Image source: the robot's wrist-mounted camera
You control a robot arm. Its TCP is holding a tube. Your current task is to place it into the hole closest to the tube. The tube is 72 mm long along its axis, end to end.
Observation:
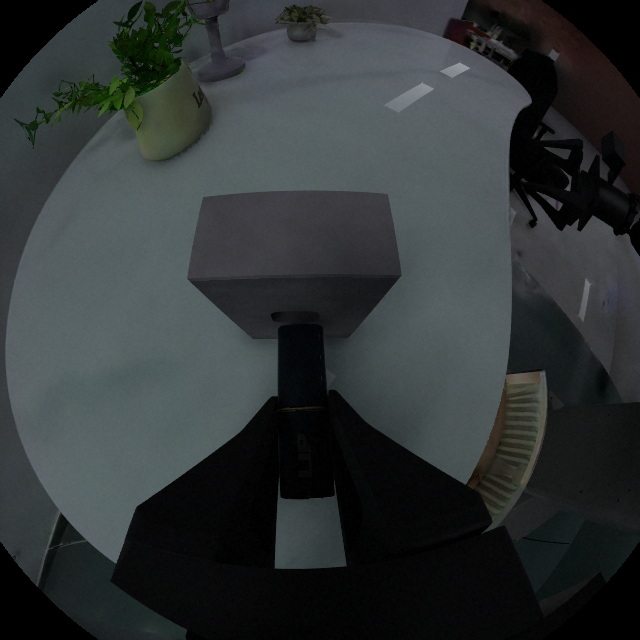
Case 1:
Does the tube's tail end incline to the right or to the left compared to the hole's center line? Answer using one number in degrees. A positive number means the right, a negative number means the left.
0.7
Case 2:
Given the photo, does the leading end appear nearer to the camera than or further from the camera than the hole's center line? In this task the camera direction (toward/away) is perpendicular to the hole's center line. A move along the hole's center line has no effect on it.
Further
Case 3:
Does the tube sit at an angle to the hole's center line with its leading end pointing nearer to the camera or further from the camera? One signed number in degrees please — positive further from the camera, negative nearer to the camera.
15.1
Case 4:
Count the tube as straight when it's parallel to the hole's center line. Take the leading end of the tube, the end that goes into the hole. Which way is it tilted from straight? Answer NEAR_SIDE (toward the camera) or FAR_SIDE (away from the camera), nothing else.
FAR_SIDE
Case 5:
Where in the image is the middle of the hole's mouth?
(295, 317)
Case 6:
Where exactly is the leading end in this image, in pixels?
(300, 332)
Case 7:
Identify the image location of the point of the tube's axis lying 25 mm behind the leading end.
(302, 385)
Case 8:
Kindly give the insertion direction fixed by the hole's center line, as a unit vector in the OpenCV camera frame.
[-0.03, -0.97, 0.24]
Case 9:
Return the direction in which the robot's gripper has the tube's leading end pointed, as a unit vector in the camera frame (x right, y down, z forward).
[-0.06, -0.87, 0.48]
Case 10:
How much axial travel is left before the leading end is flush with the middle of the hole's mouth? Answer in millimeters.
6.4 mm
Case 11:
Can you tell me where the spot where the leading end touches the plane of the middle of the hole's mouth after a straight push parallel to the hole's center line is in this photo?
(300, 319)
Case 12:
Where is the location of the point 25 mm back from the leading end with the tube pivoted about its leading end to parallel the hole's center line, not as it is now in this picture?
(301, 386)
